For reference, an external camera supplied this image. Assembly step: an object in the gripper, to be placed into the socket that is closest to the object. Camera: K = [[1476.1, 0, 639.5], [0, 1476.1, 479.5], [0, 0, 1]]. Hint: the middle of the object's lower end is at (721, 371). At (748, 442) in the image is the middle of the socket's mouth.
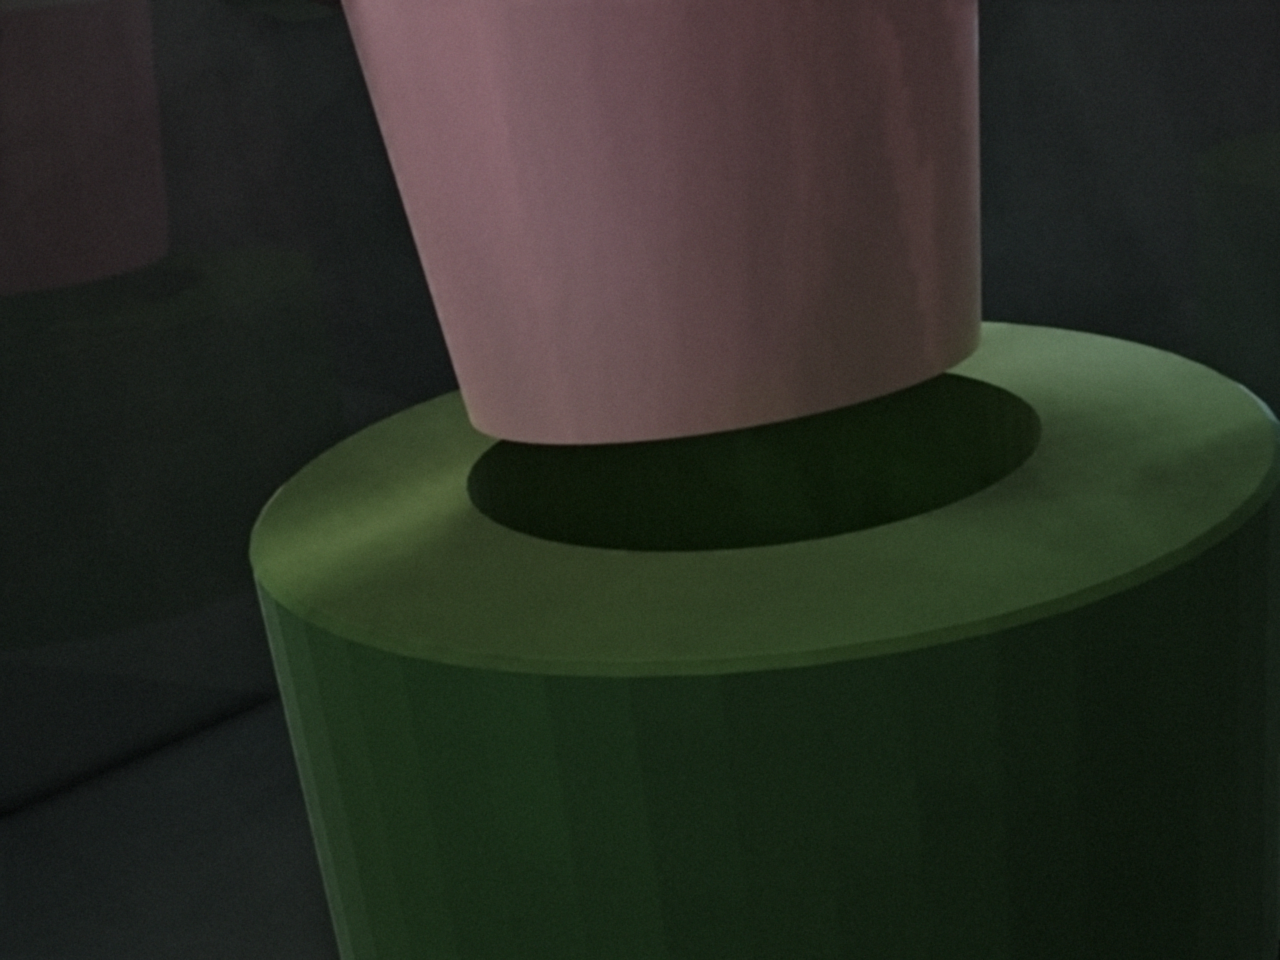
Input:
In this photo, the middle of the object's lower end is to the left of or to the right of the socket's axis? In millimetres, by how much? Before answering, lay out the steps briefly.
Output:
Leading end at (721, 371), socket at (748, 442)
Gap along the axis ≈ 7.1 mm
Pushed straight in, it lands at (730, 448)
Its miss has a component of 18.5 px to the left
Scale that way ≈ 11.35 px/mm
Offset = 18.5 / 11.35 = 1.6 mm
Answer: Left, 1.6 mm
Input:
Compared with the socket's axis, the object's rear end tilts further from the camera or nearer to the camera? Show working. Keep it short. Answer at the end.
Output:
If it were straight, the object would be seen about 75° from end-on
It's seen about 79° from end-on
Its rear end leans 79 - 75 = 4° further from the camera, so its leading end points nearer to the camera
Answer: Further
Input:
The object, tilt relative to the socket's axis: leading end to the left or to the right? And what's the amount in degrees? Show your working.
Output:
Leading end at (721, 371)
20 mm back along its center line: (684, 137)
If it were straight, that would be at (695, 136)
The difference has a component of 11.0 px to the left
At about 12.15 px/mm, that's 11.0 / 12.15 = 0.9 mm
Its rear end leans asin(0.9 / 20) = 3° that way, so its leading end points to the right
Answer: Right, 3°
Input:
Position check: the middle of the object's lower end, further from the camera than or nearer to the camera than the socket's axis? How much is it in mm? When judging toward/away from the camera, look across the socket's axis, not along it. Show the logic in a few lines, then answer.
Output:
Leading end at (721, 371), socket at (748, 442)
Gap along the axis ≈ 7.1 mm
Pushed straight in, it lands at (730, 448)
Its miss has a component of 4.8 px nearer to the camera
Scale that way ≈ 3.47 px/mm
Offset = 4.8 / 3.47 = 1.4 mm
Answer: Nearer, 1.4 mm
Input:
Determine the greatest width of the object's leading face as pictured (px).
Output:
519 px
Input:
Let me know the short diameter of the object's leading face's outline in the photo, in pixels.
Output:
103 px
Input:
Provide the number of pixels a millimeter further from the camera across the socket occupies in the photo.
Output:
3.4
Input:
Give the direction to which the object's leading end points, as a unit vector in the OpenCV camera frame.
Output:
[0.17, 0.95, 0.26]
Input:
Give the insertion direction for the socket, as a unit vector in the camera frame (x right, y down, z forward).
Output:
[0.12, 0.94, 0.32]
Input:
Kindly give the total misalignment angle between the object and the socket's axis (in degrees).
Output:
5°
